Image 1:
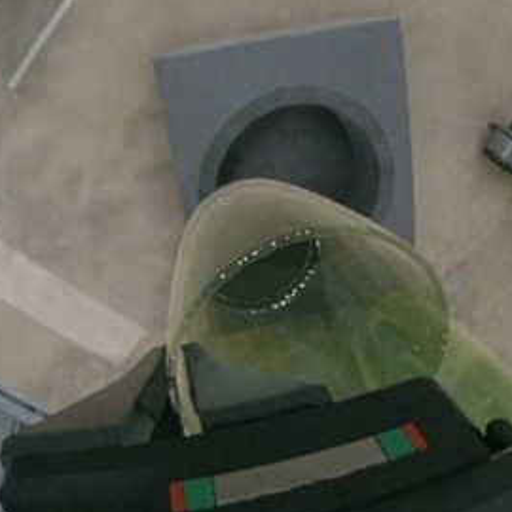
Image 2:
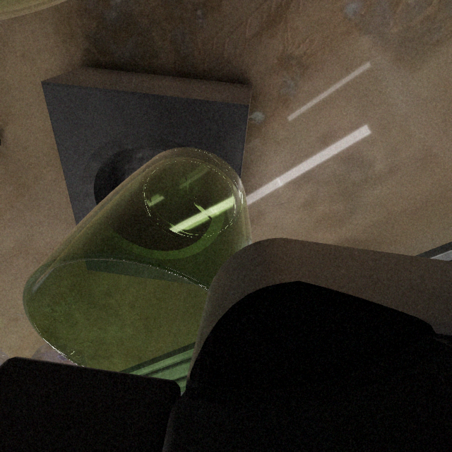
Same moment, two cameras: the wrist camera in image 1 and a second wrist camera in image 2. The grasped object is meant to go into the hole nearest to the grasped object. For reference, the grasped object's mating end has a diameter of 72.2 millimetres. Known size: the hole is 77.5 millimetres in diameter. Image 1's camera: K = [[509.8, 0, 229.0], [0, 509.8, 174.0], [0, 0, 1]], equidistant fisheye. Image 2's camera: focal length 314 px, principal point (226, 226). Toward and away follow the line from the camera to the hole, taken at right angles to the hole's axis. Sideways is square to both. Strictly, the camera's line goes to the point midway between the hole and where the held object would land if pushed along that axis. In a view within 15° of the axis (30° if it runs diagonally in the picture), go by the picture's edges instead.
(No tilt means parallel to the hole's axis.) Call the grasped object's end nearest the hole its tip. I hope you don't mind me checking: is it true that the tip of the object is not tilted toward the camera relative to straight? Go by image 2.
No
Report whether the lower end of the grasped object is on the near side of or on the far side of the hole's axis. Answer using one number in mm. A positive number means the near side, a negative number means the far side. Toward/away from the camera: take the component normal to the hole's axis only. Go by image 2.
26.1
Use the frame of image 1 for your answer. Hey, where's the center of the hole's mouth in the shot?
(301, 189)
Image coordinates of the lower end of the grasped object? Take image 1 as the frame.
(252, 247)
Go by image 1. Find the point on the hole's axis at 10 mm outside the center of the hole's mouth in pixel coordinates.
(308, 196)
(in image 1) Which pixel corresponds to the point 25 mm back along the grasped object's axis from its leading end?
(266, 270)
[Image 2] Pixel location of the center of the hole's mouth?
(153, 204)
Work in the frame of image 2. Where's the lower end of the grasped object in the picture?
(192, 196)
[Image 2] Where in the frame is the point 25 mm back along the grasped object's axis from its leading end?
(182, 222)
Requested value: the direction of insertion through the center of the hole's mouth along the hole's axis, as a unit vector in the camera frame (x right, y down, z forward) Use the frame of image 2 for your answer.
[0.10, -0.58, 0.81]
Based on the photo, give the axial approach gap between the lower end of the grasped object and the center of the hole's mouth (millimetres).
11.7
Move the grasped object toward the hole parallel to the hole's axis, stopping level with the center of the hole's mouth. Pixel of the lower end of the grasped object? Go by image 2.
(196, 186)
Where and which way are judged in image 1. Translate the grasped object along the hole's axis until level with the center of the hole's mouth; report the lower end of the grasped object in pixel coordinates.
(247, 236)
